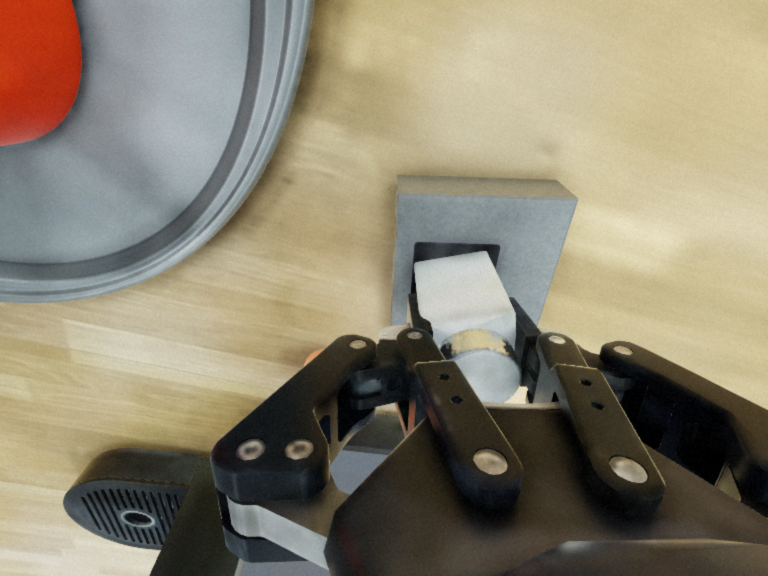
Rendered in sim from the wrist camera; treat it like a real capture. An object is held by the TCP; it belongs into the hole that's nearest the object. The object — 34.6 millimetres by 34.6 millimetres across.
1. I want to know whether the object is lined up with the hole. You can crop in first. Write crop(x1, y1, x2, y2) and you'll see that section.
crop(370, 210, 590, 430)
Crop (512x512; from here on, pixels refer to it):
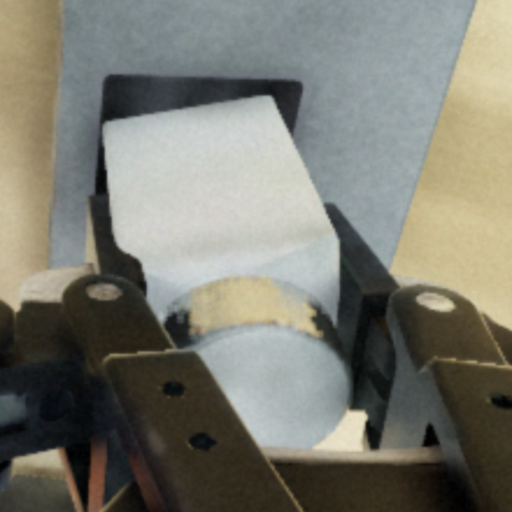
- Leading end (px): [194, 176]
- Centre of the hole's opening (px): [191, 162]
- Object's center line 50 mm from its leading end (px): [235, 337]
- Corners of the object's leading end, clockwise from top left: [101, 120], [271, 91], [280, 229], [125, 252]
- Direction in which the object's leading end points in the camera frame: [0.02, -0.54, 0.84]
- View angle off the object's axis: 33.2°
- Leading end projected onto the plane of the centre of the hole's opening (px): [192, 171]
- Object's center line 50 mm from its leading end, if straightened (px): [234, 341]

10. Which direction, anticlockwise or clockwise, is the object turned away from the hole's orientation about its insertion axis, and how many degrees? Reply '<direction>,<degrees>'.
anticlockwise,12.9

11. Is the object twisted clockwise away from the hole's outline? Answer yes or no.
No

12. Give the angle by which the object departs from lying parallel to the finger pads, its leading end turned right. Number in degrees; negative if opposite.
0.0

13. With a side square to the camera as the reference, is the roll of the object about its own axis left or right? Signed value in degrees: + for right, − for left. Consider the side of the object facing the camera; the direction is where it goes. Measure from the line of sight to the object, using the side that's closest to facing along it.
6.3

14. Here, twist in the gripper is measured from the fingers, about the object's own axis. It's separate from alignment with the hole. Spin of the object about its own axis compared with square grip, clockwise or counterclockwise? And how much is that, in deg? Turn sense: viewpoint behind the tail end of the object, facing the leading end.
Counterclockwise, 12.3°

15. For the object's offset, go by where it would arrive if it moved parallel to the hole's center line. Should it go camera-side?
Yes.

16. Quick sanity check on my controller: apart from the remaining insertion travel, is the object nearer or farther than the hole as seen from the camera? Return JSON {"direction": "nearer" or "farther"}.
{"direction": "farther"}

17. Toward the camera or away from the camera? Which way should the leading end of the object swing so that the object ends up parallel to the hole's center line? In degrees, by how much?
Toward, 1.1°
